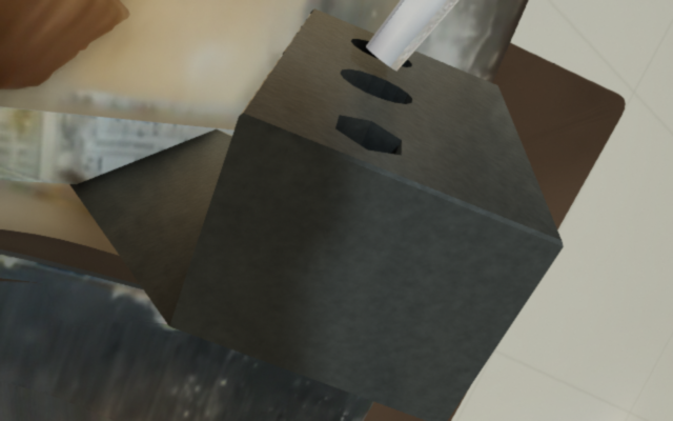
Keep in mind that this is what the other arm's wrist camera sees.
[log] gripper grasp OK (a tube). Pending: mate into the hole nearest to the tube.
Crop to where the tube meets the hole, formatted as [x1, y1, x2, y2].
[280, 0, 450, 170]
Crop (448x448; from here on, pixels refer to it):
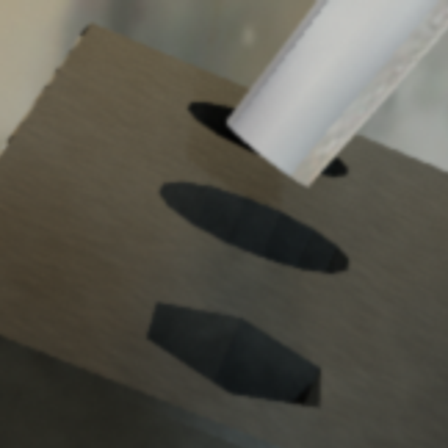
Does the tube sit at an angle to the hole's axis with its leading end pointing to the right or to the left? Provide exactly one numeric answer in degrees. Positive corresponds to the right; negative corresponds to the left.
-16
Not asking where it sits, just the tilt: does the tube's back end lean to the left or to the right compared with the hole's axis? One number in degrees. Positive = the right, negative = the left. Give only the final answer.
16
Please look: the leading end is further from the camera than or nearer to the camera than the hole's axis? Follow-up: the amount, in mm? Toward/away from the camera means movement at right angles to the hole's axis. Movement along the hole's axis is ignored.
1.8 mm further
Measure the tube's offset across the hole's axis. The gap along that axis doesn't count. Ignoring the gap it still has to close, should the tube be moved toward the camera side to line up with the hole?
Yes
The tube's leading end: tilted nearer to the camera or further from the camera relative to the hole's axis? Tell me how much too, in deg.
5° nearer
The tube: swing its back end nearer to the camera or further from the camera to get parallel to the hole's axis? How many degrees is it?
5° nearer
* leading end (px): (265, 155)
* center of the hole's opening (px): (255, 226)
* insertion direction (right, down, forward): [-0.36, 0.81, 0.47]
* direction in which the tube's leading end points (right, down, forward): [-0.62, 0.70, 0.36]
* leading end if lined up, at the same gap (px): (279, 170)
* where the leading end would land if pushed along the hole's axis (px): (241, 211)
